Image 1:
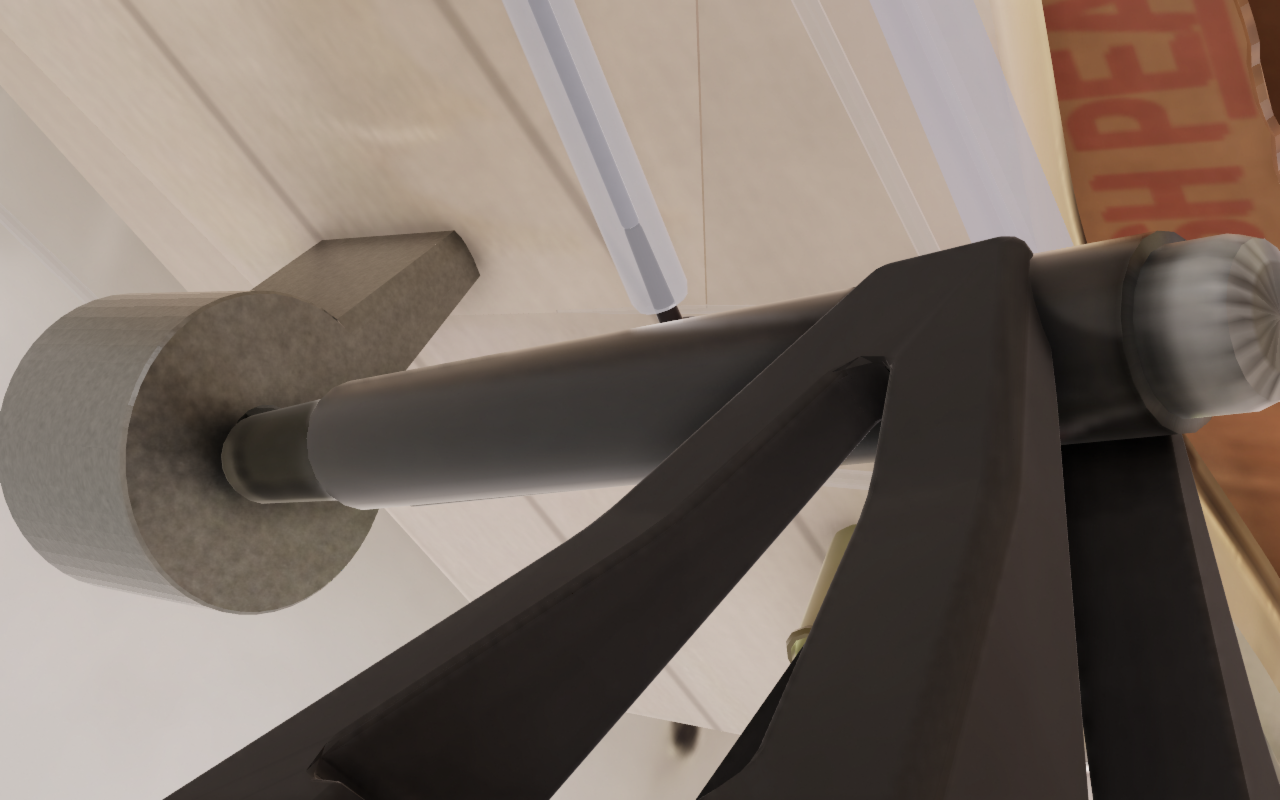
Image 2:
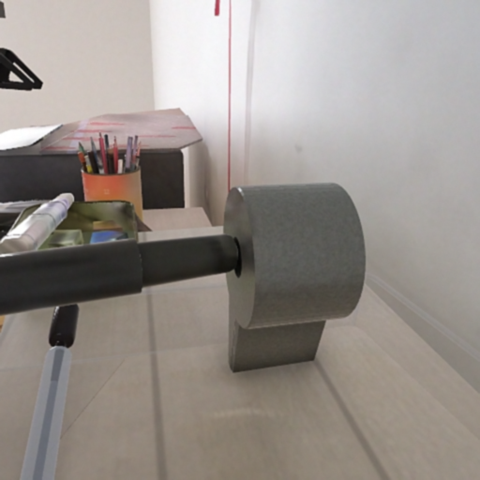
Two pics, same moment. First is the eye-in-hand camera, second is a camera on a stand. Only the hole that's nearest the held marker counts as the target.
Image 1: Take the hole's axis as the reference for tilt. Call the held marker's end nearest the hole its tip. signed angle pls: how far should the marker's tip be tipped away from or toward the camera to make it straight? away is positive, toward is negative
-11.0°
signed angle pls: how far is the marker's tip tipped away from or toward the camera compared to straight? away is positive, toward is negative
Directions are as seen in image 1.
+11.0°
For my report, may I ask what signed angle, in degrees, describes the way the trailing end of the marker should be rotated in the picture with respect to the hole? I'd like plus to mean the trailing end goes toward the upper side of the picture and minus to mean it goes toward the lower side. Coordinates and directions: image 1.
-6.0°
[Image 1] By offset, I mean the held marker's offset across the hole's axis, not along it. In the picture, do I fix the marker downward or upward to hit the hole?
Fix it upward in the picture.
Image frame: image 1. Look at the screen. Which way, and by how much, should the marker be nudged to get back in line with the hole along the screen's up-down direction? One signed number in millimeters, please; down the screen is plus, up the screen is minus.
-1.3 mm
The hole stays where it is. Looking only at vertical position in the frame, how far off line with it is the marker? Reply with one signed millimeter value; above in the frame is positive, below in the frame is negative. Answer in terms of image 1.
-1.3 mm
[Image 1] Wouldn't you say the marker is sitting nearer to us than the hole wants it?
Yes
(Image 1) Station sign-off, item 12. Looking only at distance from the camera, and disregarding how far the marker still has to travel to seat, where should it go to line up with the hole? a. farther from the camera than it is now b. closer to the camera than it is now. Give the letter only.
a
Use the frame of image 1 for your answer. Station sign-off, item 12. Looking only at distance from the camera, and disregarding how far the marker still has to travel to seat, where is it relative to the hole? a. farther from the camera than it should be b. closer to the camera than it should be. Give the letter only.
b
